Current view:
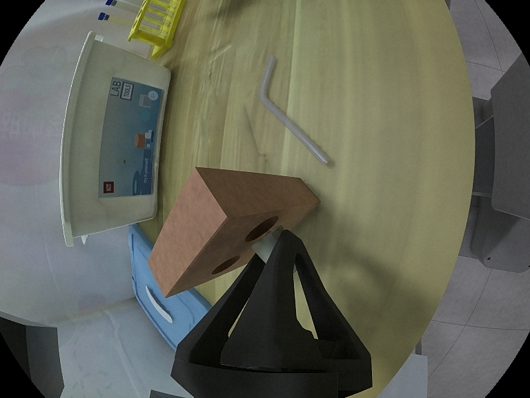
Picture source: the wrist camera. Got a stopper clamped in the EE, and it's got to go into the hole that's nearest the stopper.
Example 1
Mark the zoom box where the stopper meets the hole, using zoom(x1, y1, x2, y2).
zoom(190, 190, 290, 290)
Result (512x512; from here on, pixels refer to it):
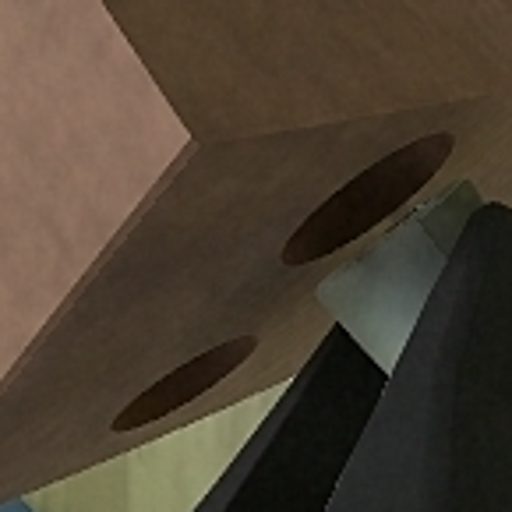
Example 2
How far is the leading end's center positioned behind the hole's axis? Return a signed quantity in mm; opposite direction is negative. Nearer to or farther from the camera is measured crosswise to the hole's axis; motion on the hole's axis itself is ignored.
2.2
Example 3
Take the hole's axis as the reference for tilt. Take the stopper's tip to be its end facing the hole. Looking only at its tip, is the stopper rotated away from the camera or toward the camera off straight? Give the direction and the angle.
Toward the camera, 14°
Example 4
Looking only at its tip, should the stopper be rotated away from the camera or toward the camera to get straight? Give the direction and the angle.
Away from the camera, 14°
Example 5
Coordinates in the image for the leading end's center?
(388, 231)
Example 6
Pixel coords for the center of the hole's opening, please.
(369, 201)
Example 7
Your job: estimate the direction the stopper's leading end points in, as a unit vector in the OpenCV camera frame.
[-0.61, -0.78, 0.10]
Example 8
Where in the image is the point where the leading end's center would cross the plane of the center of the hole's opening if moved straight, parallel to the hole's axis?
(369, 207)
